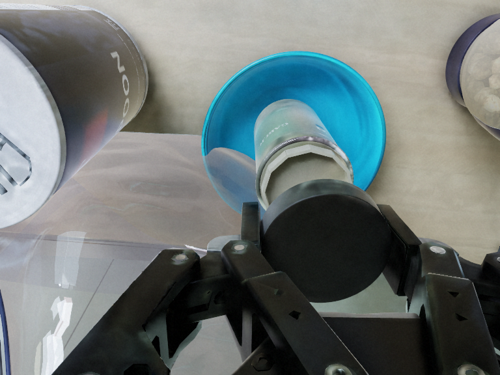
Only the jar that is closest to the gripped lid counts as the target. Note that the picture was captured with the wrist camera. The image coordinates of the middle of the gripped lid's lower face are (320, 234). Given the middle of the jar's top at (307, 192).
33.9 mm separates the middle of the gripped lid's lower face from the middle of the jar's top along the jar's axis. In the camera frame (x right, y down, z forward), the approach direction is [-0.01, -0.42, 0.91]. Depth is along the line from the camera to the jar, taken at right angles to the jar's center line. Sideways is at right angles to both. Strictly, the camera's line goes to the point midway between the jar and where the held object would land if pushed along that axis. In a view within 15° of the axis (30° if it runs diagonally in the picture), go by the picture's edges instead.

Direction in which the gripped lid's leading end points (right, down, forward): [-0.01, -0.43, 0.90]
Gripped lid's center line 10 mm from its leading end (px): (324, 248)
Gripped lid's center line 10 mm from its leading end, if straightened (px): (324, 248)
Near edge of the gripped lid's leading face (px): (302, 182)
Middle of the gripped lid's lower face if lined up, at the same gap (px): (320, 229)

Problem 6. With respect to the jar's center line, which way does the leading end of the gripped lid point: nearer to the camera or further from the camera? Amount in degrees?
0°

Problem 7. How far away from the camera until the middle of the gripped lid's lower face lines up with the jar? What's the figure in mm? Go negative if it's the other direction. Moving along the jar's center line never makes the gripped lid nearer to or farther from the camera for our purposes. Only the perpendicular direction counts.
-3

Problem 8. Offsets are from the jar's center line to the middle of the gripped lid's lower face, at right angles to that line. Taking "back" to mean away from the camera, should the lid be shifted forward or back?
forward

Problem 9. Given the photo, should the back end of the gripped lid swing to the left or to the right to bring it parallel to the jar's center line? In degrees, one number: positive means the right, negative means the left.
0
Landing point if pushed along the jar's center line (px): (307, 197)
